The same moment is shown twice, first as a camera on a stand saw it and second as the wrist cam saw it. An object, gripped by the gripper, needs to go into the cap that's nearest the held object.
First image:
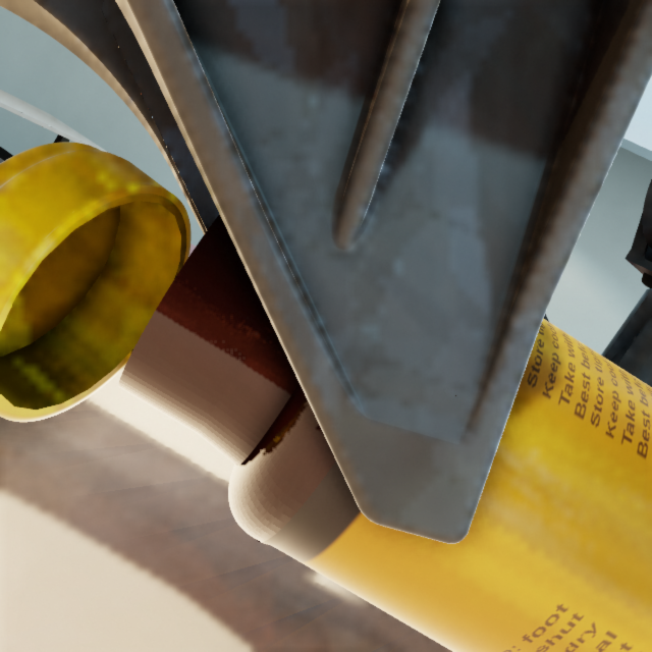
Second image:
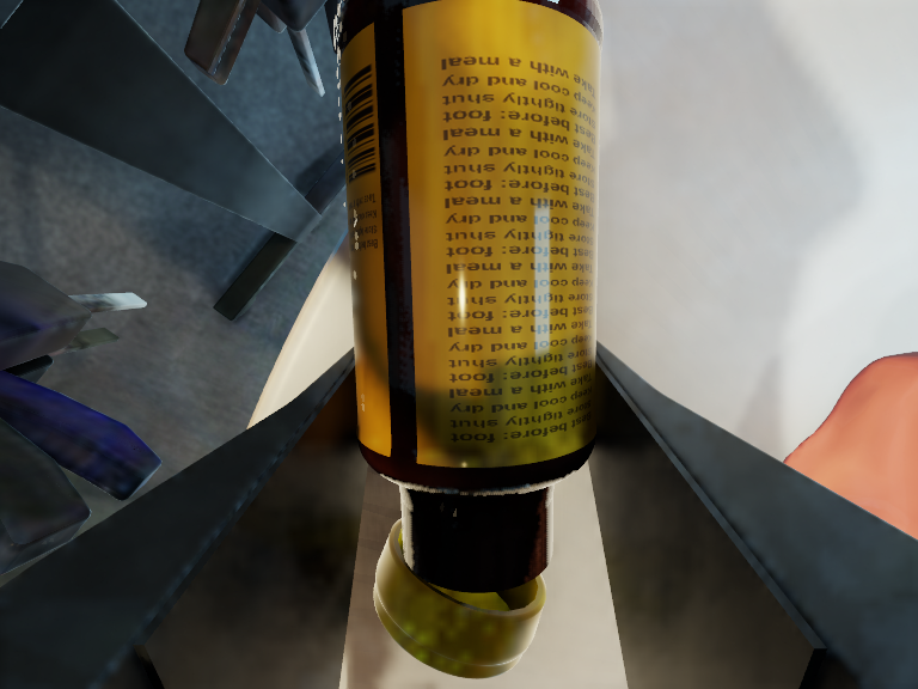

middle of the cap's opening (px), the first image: [96, 308]
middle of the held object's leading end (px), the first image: [181, 289]
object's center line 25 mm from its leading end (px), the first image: [328, 379]
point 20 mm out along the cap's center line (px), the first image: [200, 386]
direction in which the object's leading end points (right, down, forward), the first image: [-0.85, -0.53, -0.09]
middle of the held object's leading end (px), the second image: [477, 542]
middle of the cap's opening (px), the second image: [468, 556]
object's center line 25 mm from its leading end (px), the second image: [475, 433]
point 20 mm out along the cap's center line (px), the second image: [495, 481]
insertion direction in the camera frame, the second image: [-0.33, 0.94, 0.06]
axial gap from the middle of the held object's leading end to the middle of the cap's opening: 8.7 mm
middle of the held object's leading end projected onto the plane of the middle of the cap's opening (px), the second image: [464, 578]
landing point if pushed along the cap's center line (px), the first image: [137, 258]
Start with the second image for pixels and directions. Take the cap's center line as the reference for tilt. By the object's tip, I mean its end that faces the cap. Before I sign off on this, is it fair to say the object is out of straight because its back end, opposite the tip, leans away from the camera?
No
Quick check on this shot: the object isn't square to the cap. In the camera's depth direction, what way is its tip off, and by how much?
Away from the camera, 8°
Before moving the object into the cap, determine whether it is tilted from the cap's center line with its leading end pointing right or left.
right
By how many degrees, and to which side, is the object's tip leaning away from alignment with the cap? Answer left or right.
19 degrees, right
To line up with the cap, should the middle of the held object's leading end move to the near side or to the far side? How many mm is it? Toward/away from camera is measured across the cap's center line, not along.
far side, 9.4 mm
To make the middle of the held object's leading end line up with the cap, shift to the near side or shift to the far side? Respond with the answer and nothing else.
far side
